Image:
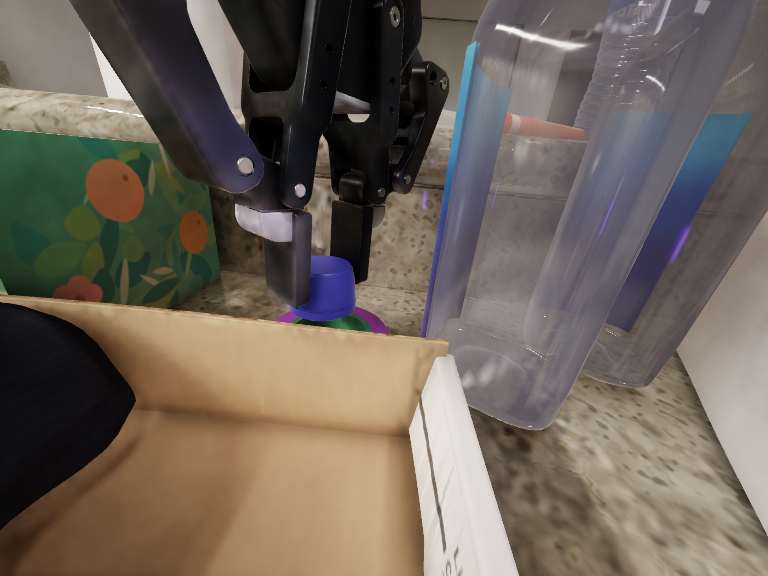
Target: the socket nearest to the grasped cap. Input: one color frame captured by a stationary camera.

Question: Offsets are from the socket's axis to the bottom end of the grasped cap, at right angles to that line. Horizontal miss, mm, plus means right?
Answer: -3 mm

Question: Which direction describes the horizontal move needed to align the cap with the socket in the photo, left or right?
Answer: Right

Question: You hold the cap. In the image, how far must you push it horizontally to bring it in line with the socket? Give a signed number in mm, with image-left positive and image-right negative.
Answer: -3 mm

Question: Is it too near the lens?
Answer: No
